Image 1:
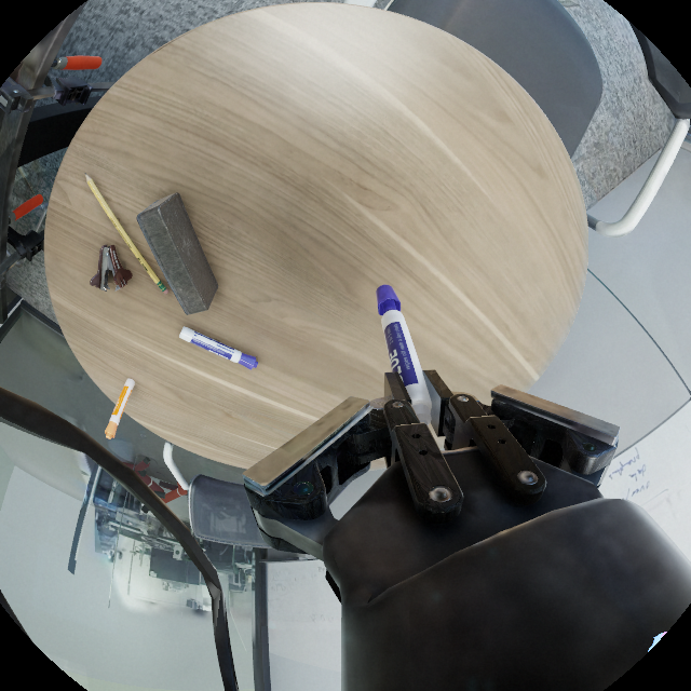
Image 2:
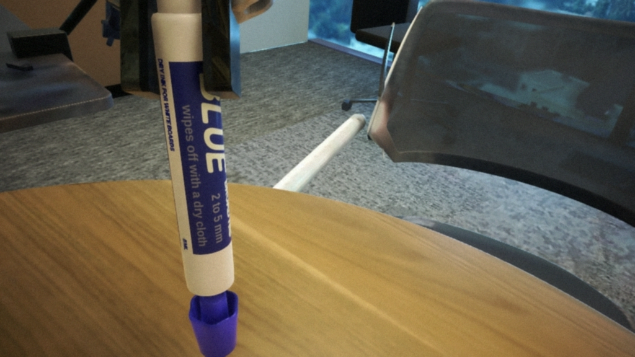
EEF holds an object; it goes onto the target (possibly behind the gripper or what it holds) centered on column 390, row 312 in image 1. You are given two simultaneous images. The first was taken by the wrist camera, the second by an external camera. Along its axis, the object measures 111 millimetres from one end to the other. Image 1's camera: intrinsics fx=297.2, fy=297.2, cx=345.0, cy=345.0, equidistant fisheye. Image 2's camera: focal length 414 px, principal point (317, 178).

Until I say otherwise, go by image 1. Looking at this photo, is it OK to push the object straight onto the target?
No. Tilt the object's back end 9.4 degrees further from the camera, pivoting on its leading end. Then slide it straight on.
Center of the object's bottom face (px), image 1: (392, 319)
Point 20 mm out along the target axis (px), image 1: (395, 329)
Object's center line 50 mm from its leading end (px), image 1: (404, 361)
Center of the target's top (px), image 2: (212, 295)
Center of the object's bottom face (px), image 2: (210, 281)
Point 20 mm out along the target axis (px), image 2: (208, 256)
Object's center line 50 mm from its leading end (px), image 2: (196, 154)
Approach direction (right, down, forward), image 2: [-0.06, 0.84, 0.54]
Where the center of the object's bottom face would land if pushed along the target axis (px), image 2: (212, 296)
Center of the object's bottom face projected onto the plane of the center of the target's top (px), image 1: (390, 313)

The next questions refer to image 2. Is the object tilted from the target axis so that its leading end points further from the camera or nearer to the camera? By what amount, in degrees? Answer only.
Nearer, 9.4 degrees

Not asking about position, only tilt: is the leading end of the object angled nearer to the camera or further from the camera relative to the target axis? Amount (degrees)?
Nearer, 9.4 degrees
